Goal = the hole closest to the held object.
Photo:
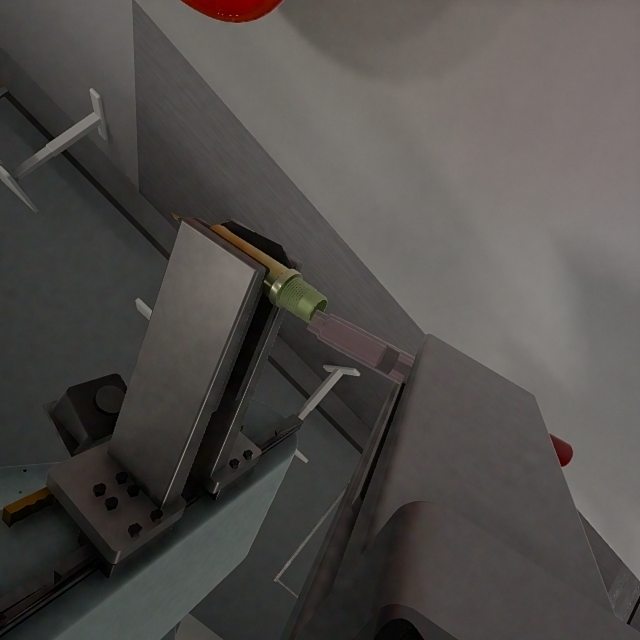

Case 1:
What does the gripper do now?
Tilt the held object's back end 7° down in the image and 20° towards the camera, pivoting on its leading end. Move the held object 2.7 mm up in the image and 6.7 mm away from the camera. Then slide it straight in.
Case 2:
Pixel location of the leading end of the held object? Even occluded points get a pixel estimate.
(311, 319)
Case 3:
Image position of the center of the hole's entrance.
(318, 311)
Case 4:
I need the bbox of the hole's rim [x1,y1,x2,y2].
[309, 299, 326, 322]
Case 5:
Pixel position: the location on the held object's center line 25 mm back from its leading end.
(400, 367)
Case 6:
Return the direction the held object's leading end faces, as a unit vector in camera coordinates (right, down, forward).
[-0.88, -0.48, 0.02]
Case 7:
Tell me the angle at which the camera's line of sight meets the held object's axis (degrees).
88
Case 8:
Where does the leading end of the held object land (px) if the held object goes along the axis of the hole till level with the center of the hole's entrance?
(304, 313)
